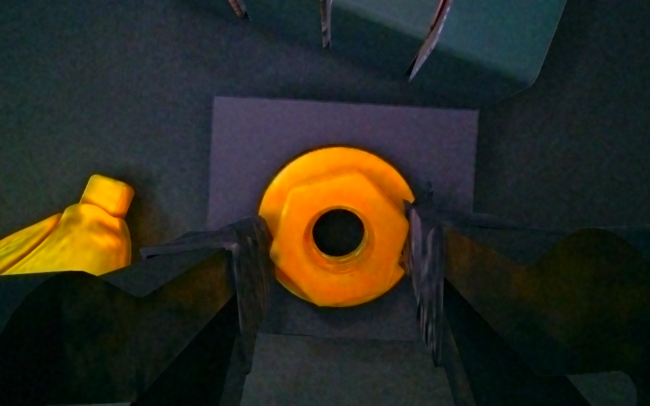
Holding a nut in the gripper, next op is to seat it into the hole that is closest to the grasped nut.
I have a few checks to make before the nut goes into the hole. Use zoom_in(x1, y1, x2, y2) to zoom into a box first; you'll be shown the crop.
zoom_in(160, 70, 450, 360)
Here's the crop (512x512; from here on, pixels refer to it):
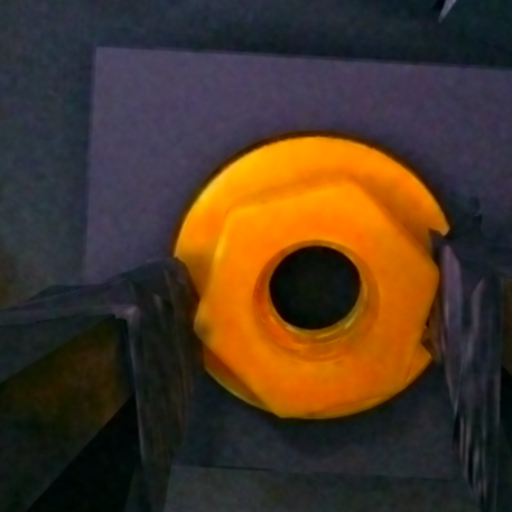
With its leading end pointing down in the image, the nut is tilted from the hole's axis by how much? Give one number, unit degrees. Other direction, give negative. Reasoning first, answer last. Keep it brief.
Leading end at (314, 279)
10 mm back along its center line: (315, 297)
If it were straight, that would be at (316, 286)
The difference has a component of 10.9 px down in the image
At about 9.08 px/mm, that's 10.9 / 9.08 = 1.2 mm
Its rear end leans asin(1.2 / 10) = 7° that way, so its leading end points up in the image
Final answer: -7
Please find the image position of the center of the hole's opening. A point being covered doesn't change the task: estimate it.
(313, 274)
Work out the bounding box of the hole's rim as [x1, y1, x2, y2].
[170, 130, 456, 415]
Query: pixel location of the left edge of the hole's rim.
(170, 274)
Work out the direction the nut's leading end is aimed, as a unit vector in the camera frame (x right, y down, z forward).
[0.01, -0.15, 0.99]
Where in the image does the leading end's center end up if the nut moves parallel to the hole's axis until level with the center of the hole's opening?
(314, 275)
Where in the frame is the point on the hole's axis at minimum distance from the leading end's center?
(313, 277)
